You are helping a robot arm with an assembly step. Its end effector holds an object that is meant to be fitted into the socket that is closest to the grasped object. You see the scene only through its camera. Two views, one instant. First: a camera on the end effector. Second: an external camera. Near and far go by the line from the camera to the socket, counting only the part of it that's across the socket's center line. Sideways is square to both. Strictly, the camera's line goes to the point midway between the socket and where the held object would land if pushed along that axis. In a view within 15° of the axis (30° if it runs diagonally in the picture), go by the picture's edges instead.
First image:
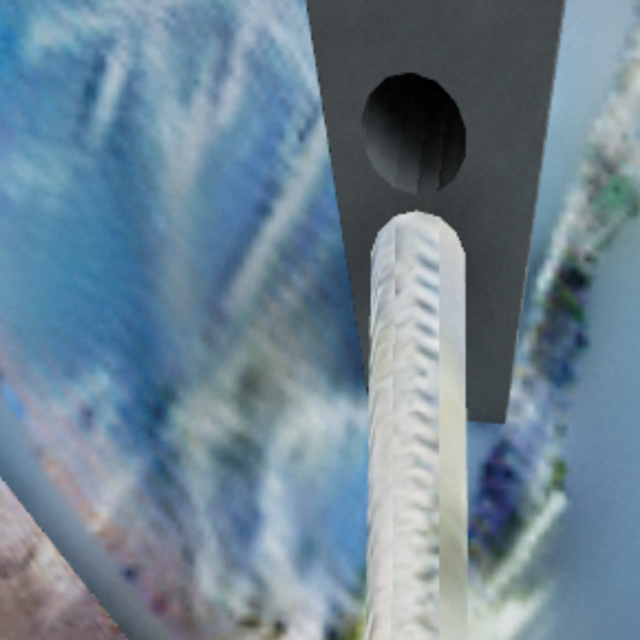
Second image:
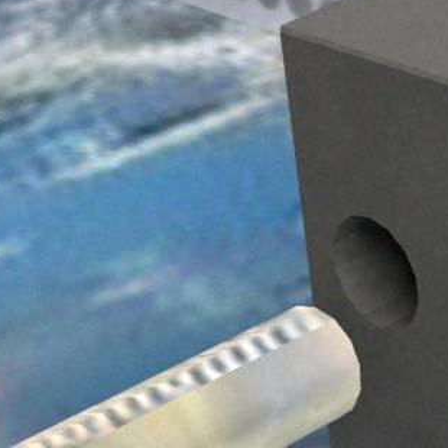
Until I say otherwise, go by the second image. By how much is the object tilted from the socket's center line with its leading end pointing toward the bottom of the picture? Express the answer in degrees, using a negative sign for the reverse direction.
+1
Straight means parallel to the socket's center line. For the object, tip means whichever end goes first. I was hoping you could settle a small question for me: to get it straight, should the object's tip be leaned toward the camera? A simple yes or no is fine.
Yes
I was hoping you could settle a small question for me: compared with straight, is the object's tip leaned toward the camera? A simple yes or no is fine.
No
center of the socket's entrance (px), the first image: (414, 138)
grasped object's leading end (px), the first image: (418, 263)
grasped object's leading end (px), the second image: (318, 361)
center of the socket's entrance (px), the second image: (374, 273)
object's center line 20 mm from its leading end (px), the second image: (230, 407)
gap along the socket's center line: 15.3 mm
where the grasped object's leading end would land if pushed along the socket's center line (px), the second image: (389, 322)
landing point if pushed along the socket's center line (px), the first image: (427, 186)
